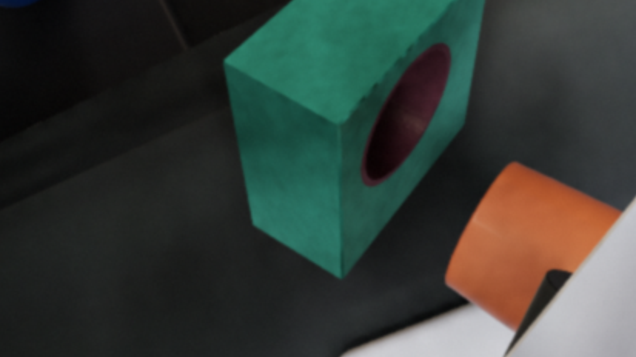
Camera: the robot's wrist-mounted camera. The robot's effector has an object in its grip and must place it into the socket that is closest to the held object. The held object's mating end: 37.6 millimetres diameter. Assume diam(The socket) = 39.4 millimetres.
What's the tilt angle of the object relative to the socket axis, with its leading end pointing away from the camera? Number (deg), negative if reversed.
-1
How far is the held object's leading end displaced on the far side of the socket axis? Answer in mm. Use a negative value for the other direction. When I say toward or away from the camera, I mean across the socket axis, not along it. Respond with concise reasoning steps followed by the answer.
Leading end at (481, 222), socket at (408, 115)
Gap along the axis ≈ 32.5 mm
Pushed straight in, it lands at (372, 160)
Its miss has a component of 9.7 px closer to the camera
Scale that way ≈ 1.19 px/mm
Offset = 9.7 / 1.19 = 8.2 mm
Answer: -8.2
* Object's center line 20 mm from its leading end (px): (552, 263)
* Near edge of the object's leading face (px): (469, 218)
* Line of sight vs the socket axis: 72°
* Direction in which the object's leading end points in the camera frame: [-0.86, -0.45, 0.24]
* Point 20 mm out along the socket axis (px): (472, 149)
